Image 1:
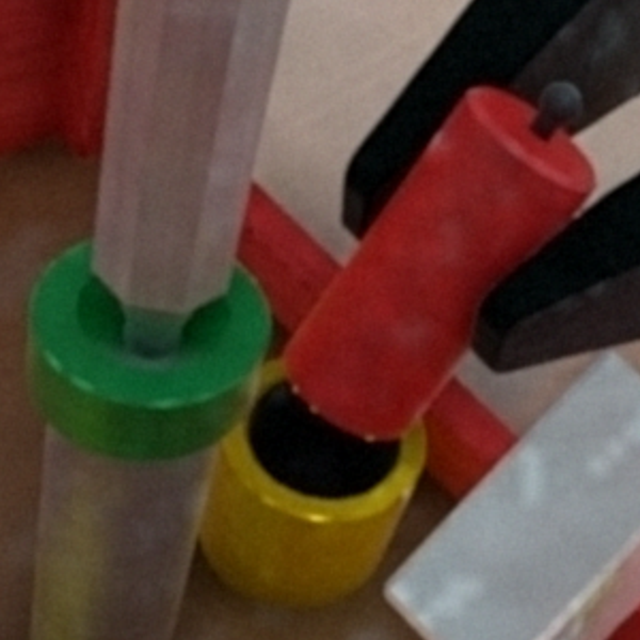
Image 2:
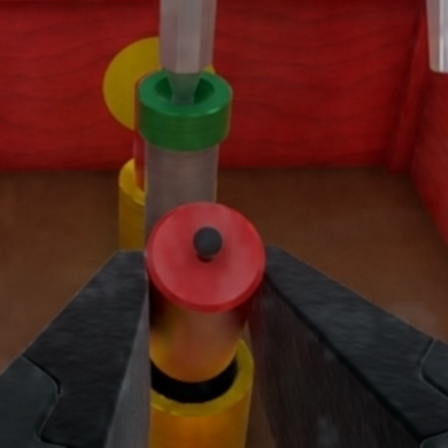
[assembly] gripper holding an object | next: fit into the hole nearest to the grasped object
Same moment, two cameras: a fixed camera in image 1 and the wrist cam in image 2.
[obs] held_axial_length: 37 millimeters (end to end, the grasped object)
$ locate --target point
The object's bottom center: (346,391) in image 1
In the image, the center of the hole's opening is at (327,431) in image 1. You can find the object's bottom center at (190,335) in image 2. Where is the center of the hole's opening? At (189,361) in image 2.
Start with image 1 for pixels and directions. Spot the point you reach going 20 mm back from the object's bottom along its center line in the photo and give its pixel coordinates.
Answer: (461,236)
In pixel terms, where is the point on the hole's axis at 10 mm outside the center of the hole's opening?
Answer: (348,372)
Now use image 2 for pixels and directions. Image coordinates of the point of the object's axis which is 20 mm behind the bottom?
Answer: (199,289)
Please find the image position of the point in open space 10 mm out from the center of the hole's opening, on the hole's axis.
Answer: (191,315)
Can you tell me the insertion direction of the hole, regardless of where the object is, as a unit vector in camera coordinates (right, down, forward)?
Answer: [0.00, 0.85, 0.53]
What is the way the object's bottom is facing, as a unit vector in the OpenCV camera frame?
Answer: [0.01, 0.53, 0.85]
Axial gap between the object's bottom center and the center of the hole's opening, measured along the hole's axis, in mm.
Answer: 6 mm
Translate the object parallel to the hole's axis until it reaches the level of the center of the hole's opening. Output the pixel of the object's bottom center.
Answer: (188,364)
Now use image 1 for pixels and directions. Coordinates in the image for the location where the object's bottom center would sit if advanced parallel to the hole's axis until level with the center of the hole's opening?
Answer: (332,429)
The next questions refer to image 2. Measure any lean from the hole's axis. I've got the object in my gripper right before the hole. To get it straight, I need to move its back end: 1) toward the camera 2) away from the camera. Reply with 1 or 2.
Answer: 2
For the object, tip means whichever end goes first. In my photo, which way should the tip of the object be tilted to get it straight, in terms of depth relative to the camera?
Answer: Toward the camera
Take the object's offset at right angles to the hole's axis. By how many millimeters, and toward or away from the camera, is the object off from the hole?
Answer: 1 mm toward the camera.
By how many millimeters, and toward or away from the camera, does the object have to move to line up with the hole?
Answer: 1 mm away from the camera.
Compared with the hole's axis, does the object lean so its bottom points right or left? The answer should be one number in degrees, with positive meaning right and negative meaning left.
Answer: -2
